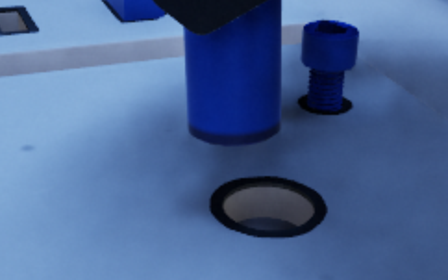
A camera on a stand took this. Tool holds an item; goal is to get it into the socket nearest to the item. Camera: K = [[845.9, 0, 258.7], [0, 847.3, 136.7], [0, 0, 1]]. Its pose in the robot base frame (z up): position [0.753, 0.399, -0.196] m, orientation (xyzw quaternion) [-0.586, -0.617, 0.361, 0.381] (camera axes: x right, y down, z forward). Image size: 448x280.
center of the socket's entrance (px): (268, 205)
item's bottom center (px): (234, 129)
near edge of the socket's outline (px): (268, 230)
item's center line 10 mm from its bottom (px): (233, 74)
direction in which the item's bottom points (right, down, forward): [0.01, 0.93, 0.38]
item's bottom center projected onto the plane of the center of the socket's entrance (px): (231, 214)
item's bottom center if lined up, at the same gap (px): (274, 121)
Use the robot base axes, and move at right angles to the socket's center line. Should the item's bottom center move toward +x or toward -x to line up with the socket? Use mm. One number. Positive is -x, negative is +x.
4.0
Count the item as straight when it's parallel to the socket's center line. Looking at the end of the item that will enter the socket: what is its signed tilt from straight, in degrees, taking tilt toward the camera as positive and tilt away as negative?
4.5°
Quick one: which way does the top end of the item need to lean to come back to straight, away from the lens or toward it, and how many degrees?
Toward the lens, 4.5°
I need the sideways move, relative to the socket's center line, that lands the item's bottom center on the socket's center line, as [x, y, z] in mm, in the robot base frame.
[-4.0, 6.8, 0.0]
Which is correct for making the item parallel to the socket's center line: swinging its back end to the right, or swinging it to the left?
right
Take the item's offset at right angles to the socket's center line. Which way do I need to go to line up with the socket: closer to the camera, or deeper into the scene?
Deeper into the scene.
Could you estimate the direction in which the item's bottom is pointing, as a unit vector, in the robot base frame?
[0.08, 0.06, -1.00]
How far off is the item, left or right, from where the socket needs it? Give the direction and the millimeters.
6.9 mm left
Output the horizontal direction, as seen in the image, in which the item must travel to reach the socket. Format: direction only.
right
